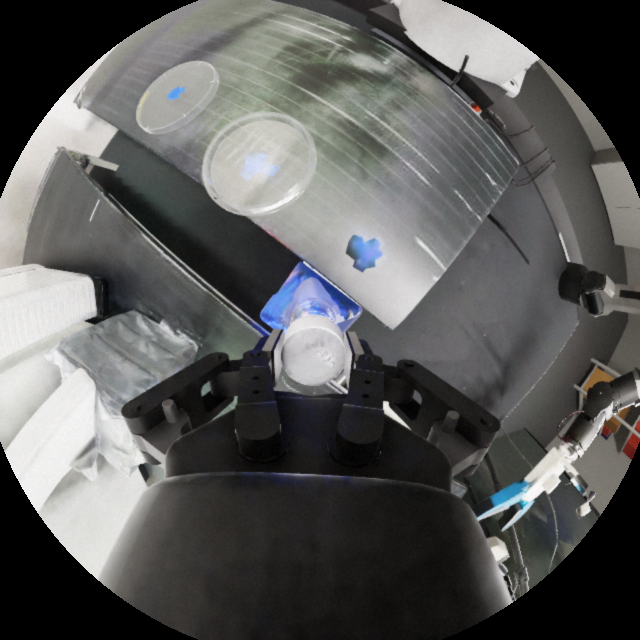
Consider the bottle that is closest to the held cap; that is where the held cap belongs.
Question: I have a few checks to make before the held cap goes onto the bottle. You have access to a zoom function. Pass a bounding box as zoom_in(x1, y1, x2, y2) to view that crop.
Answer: zoom_in(270, 280, 370, 380)
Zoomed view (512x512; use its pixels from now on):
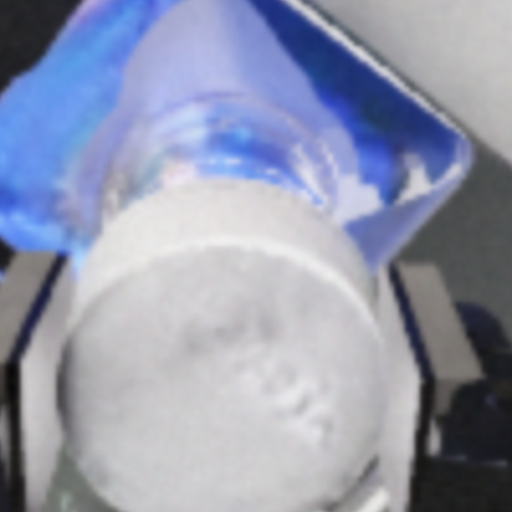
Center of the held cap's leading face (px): [224, 323]
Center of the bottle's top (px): [225, 267]
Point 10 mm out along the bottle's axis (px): [225, 292]
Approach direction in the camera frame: [-0.02, -0.29, 0.96]
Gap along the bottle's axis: 13.3 mm
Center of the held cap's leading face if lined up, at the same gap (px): [225, 301]
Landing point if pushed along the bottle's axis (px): [224, 288]
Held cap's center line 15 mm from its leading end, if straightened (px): [223, 370]
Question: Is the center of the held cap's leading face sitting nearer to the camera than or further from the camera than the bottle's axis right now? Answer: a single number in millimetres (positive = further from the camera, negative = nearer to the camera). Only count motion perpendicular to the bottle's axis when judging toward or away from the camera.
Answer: +3.1
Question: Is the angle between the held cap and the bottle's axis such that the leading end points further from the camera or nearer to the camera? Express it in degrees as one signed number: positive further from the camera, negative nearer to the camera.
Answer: -1
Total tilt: 1°
